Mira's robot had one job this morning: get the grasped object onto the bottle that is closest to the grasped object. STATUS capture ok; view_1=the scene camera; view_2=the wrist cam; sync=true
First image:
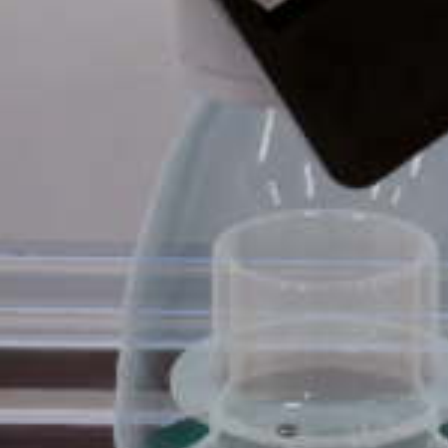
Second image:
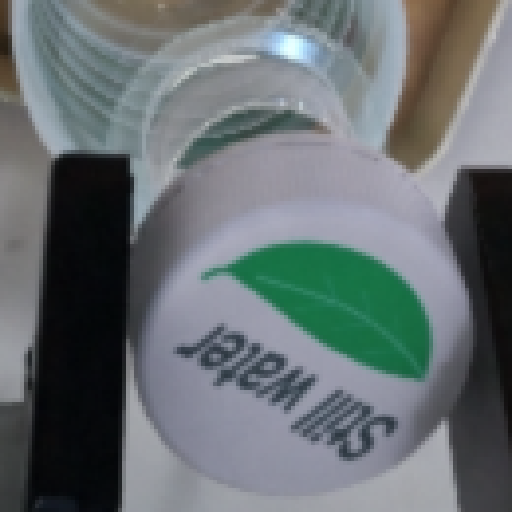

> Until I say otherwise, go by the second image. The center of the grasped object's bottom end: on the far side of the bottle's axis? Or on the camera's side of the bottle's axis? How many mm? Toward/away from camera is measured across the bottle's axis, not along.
0.0 mm
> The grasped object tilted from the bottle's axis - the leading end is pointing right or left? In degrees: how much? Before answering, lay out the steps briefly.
Leading end at (290, 278)
10 mm back along its center line: (301, 328)
If it were straight, that would be at (304, 323)
The difference has a component of 4.0 px left
At about 10.6 px/mm, that's 4.0 / 10.6 = 0.4 mm
Its tail end leans asin(0.4 / 10) = 2° that way, so its leading end points right
Answer: Right, 2°
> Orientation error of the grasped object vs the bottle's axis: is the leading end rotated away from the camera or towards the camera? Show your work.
Leading end at (290, 278)
10 mm back along its center line: (301, 328)
If it were straight, that would be at (304, 323)
The difference has a component of 4.8 px away from the camera
At about 9.36 px/mm, that's 4.8 / 9.36 = 0.5 mm
Its tail end leans asin(0.5 / 10) = 3° that way, so its leading end points towards the camera
Answer: Towards
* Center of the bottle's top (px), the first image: (325, 245)
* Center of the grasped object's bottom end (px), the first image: (325, 61)
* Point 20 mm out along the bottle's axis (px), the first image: (325, 77)
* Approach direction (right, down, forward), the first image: [-0.03, 0.95, 0.32]
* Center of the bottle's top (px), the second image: (265, 199)
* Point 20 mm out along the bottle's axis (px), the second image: (288, 271)
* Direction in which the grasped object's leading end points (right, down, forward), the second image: [-0.20, -0.35, 0.91]
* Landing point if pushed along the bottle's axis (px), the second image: (264, 199)
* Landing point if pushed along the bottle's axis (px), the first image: (325, 245)
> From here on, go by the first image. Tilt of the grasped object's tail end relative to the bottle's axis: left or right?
Left
